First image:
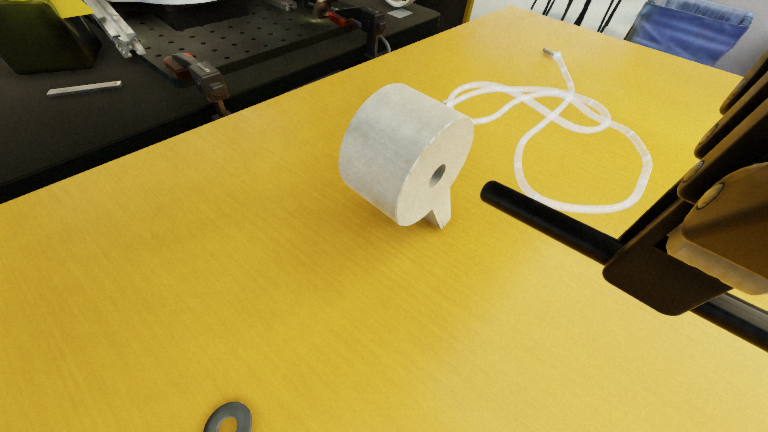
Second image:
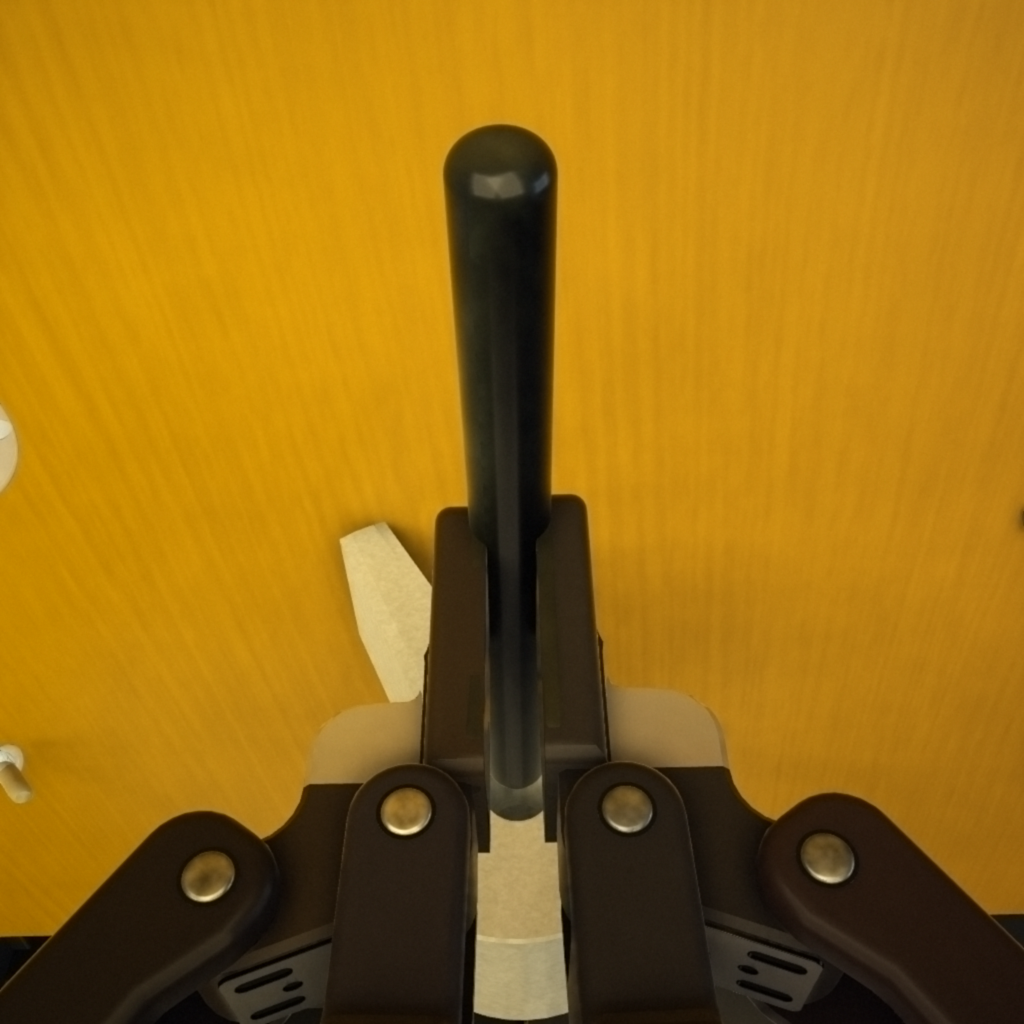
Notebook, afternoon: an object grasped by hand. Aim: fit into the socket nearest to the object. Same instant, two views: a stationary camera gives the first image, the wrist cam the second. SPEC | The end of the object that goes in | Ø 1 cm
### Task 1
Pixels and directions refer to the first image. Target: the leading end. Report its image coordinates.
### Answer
(483, 188)
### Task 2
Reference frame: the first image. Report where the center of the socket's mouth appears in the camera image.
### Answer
(437, 176)
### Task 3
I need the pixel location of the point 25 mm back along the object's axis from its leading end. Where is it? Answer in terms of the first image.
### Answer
(541, 217)
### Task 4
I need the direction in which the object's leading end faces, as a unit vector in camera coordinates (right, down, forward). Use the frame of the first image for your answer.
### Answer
[-0.72, -0.49, 0.48]
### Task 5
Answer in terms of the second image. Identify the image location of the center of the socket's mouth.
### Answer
(517, 790)
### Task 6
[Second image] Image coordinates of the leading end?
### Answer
(516, 767)
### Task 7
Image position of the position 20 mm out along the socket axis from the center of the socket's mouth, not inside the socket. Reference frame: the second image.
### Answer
(514, 733)
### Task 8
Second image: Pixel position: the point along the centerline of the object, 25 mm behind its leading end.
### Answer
(514, 698)
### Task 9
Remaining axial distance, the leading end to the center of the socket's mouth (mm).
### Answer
22.6 mm
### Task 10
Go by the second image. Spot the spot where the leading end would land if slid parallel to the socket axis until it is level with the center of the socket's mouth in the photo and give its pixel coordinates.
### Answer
(519, 831)
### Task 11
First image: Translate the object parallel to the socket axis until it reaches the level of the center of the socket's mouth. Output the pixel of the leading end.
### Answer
(440, 162)
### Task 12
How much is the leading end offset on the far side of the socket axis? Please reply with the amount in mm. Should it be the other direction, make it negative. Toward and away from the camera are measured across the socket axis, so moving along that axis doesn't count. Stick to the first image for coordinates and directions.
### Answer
-6.1
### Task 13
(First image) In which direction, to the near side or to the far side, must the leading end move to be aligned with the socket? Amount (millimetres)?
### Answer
6.1 mm to the far side
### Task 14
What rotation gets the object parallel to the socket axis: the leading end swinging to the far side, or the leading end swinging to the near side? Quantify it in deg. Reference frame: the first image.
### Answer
5° to the near side
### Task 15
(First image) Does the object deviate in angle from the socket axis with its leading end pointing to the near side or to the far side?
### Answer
Far side
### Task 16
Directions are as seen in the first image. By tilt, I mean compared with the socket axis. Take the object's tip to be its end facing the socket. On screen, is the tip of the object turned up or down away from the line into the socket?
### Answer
down
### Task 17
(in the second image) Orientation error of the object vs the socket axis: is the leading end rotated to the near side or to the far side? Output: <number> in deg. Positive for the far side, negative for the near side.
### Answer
6
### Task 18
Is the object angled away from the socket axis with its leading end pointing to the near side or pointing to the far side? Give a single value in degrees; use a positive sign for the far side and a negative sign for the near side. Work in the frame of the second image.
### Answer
6
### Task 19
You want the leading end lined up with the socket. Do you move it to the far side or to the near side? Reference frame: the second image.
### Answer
Far side
